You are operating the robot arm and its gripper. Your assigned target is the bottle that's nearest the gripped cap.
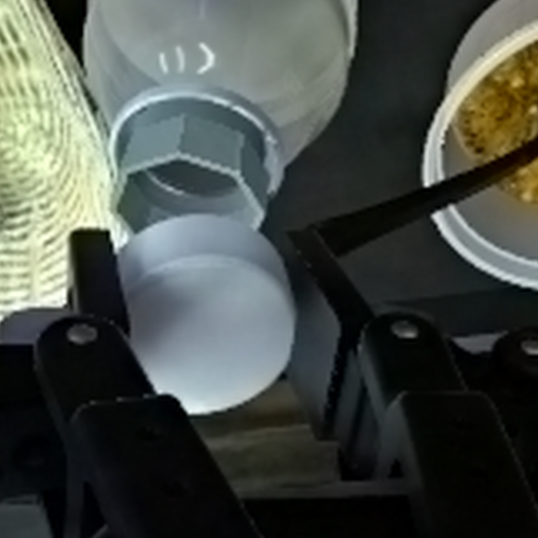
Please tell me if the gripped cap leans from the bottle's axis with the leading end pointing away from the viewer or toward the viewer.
away
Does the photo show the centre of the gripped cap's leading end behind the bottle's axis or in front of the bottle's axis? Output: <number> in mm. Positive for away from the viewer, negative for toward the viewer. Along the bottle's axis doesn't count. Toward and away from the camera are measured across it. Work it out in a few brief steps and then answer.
Leading end at (194, 295), bottle at (186, 212)
Gap along the axis ≈ 10.2 mm
Pushed straight on, it lands at (201, 253)
Its miss has a component of 37.3 px away from the viewer
Scale that way ≈ 3.71 px/mm
Offset = 37.3 / 3.71 = 10.1 mm
So: 10.1
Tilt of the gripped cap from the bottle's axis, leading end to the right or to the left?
left
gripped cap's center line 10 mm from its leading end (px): (199, 329)
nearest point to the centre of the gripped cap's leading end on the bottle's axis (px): (178, 255)
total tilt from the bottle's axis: 20°
